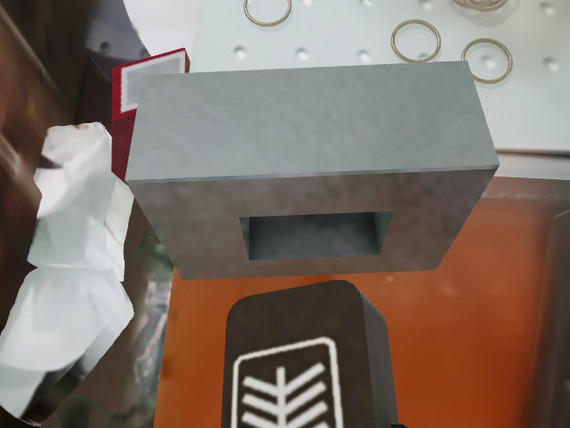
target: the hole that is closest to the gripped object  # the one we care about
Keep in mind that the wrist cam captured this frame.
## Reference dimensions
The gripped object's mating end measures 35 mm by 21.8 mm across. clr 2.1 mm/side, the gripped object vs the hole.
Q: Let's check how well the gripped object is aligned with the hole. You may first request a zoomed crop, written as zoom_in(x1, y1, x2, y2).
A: zoom_in(100, 118, 410, 428)
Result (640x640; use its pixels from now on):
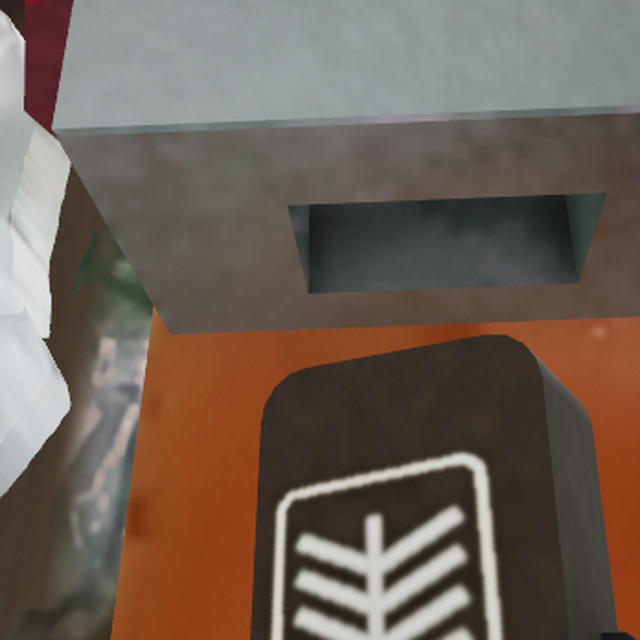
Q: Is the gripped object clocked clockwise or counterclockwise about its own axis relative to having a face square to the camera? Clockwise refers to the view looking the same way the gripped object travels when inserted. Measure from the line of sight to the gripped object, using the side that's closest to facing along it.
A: counterclockwise
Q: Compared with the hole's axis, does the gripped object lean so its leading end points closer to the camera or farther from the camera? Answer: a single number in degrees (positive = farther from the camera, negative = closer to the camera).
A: -1
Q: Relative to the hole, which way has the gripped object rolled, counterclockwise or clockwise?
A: counterclockwise
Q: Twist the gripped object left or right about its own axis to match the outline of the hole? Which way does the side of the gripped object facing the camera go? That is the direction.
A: right
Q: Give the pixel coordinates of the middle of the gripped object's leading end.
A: (427, 378)
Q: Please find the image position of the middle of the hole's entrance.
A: (444, 247)
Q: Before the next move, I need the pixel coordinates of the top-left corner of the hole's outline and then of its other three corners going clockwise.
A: (287, 205), (607, 192), (577, 283), (308, 293)
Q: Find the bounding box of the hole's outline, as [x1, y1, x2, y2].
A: [287, 192, 607, 293]
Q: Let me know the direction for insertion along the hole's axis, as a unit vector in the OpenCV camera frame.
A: [-0.03, -0.86, 0.50]
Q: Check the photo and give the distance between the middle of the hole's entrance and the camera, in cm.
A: 13.2 cm
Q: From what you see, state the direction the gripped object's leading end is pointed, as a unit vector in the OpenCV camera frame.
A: [-0.03, -0.88, 0.48]
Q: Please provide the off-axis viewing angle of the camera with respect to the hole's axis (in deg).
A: 63 degrees
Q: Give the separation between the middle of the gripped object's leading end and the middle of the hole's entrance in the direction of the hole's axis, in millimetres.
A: 18.2 mm
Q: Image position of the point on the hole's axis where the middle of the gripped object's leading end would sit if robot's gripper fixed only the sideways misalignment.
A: (453, 377)
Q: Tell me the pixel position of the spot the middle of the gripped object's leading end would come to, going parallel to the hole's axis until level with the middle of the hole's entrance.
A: (420, 248)
